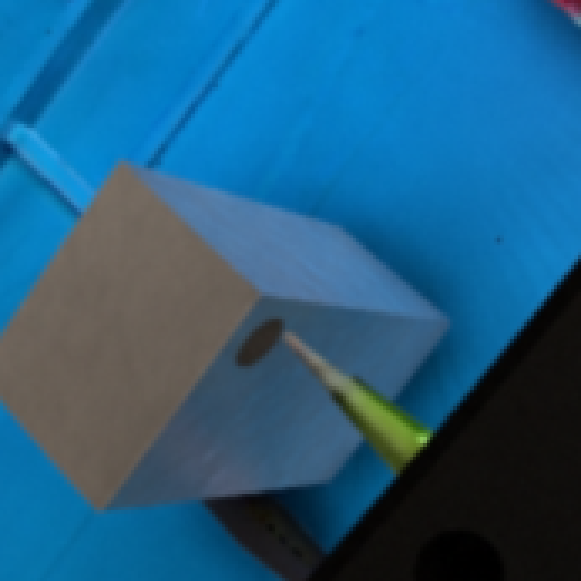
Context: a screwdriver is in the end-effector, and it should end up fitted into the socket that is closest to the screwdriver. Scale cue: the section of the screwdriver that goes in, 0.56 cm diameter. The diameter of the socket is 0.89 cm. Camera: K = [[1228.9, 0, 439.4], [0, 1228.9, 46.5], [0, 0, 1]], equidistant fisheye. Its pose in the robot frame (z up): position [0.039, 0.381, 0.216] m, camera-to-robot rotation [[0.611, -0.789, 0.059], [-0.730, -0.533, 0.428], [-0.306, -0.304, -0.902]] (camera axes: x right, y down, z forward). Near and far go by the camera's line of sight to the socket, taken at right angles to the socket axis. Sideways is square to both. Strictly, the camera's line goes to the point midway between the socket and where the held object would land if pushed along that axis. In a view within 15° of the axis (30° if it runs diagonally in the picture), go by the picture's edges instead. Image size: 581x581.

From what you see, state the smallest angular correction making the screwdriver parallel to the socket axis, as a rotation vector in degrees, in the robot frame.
[0, 0, 1]

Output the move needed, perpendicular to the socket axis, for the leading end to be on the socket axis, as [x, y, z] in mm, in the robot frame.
[-3.7, 0.0, -1.8]

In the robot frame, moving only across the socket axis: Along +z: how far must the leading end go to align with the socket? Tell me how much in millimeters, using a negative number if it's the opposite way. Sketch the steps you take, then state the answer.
Move down in the image ≈ 3.2 mm, along [-0.97, 0.00, 0.23]
Move farther from the camera ≈ 2.6 mm, along [-0.23, 0.00, -0.97]
z: 3.2 × 0.23 + 2.6 × -0.97 = -1.8 mm
So: -1.8

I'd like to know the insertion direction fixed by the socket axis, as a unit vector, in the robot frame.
[0.00, 1.00, 0.00]

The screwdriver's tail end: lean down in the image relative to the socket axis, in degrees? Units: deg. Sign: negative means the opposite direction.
+1

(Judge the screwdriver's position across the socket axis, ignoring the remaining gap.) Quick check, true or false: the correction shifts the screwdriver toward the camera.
False

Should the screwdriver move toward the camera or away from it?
away
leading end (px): (285, 334)
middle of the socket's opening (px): (260, 343)
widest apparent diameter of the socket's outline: 63 px
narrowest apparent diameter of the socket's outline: 25 px
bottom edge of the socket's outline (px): (238, 366)
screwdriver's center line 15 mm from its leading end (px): (364, 408)
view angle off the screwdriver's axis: 68°
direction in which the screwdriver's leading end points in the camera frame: [-0.72, -0.55, 0.42]
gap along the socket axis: 3.0 mm
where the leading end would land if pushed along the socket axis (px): (270, 321)
